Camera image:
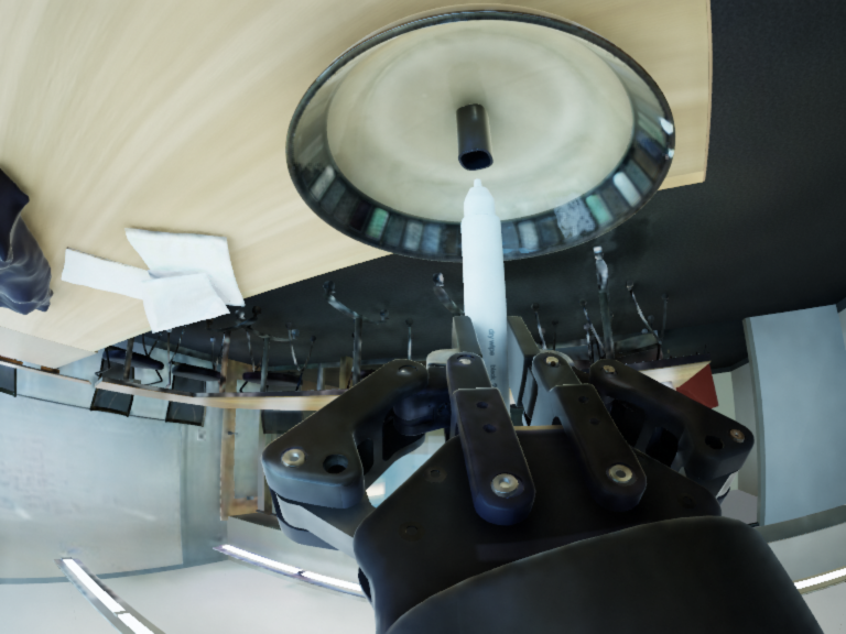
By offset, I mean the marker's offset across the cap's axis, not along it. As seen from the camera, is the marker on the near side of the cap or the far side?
near
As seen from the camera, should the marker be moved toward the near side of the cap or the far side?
far
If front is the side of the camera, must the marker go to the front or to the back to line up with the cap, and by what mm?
To the back, 7 mm.
